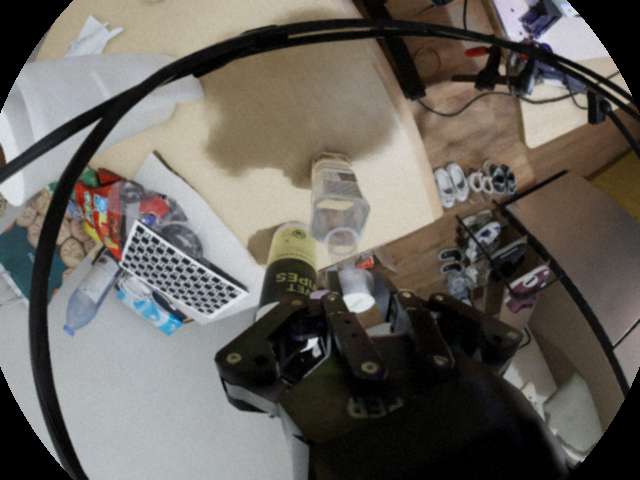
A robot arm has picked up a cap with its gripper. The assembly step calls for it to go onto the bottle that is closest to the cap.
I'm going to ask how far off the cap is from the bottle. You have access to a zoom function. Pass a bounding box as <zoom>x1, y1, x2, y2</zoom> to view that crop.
<zoom>290, 230, 390, 330</zoom>
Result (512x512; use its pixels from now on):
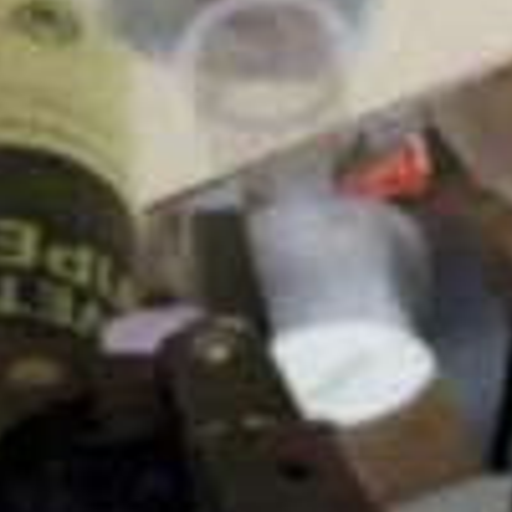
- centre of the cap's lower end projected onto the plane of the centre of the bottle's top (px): (298, 147)
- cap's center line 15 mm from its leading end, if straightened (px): (326, 334)
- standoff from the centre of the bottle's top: 25.7 mm
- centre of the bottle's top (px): (277, 136)
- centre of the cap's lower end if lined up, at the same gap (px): (292, 247)
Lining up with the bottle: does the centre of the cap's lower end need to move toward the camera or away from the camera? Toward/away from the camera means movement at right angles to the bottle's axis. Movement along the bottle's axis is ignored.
toward
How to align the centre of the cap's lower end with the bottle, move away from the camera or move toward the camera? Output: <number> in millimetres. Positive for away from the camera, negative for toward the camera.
-3.3
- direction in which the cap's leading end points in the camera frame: [-0.04, -0.69, 0.72]
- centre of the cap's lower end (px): (315, 258)
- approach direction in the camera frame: [-0.01, -0.60, 0.80]
